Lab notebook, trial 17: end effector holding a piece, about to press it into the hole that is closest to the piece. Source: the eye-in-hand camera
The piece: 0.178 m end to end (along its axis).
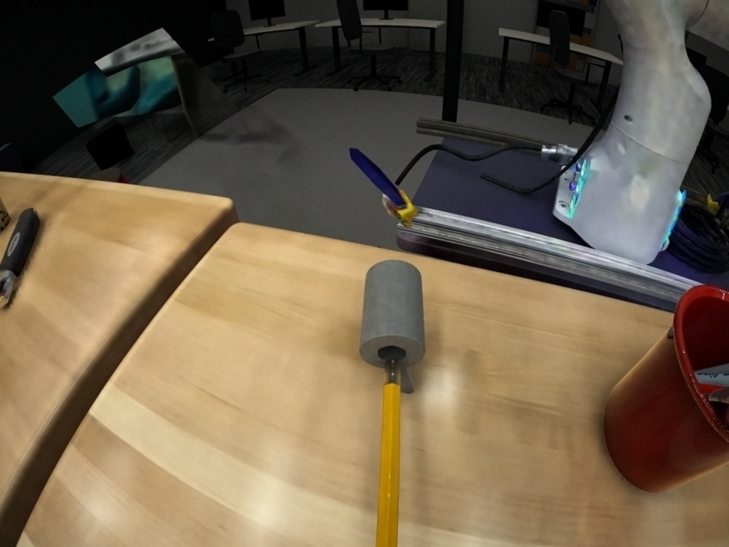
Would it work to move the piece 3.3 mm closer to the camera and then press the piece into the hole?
Not yet. Tilt the piece's rear end 9° farther from the camera, pivoting on its leading end. Then make that move, and guide it straight in.
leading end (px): (392, 361)
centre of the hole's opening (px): (392, 353)
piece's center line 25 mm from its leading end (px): (391, 408)
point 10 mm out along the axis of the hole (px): (391, 373)
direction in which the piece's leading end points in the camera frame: [0.07, -0.60, 0.80]
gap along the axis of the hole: 2.1 mm
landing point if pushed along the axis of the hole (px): (392, 357)
